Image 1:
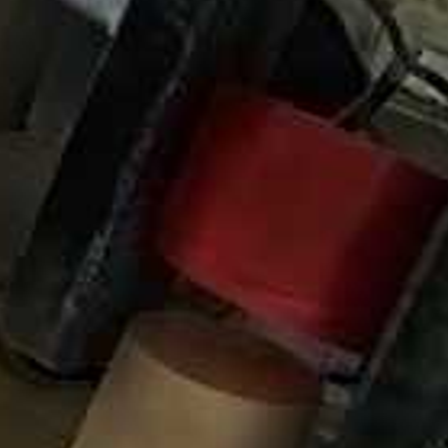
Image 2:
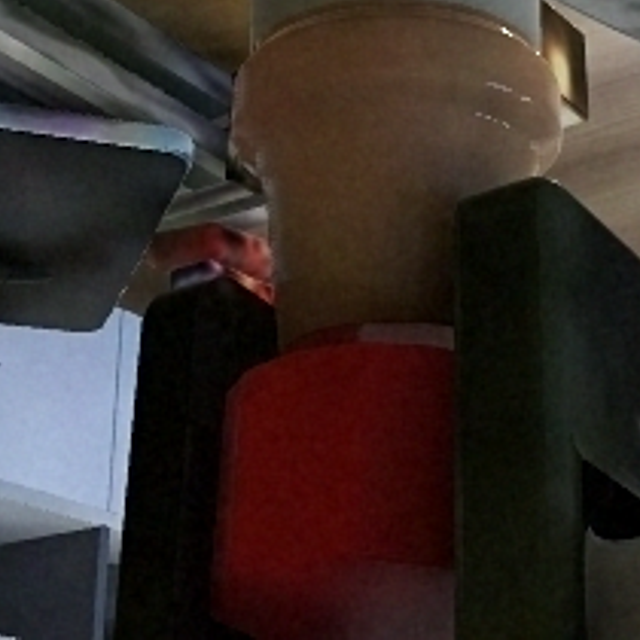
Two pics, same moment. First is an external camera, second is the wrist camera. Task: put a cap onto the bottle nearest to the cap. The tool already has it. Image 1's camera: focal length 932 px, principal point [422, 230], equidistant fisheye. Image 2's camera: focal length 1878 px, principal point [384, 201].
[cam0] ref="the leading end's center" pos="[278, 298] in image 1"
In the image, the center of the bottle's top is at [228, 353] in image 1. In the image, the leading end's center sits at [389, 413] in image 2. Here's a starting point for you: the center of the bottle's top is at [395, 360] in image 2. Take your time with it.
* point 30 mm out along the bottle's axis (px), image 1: [356, 16]
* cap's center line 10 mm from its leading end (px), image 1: [327, 193]
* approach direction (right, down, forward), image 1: [-0.37, 0.92, 0.13]
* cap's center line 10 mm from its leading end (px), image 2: [386, 544]
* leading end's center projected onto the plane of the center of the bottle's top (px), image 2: [390, 344]
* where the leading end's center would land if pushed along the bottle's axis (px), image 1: [258, 352]
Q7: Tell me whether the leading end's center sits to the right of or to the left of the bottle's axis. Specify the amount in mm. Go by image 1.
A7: 2.4 mm right
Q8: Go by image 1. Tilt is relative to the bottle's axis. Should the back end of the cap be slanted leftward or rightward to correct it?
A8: It should be slanted leftward.
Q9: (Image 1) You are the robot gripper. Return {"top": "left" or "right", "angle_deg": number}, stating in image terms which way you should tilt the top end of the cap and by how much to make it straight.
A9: {"top": "left", "angle_deg": 4}
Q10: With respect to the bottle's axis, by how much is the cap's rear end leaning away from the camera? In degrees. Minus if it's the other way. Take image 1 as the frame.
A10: +6
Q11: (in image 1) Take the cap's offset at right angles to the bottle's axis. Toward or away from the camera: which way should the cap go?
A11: Toward the camera
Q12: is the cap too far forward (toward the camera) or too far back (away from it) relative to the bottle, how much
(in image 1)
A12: too far back, 3.1 mm
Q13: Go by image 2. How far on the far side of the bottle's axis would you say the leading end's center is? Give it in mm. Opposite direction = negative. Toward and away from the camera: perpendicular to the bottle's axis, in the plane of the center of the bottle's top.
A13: -3.9
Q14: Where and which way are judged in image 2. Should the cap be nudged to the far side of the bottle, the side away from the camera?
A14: Yes
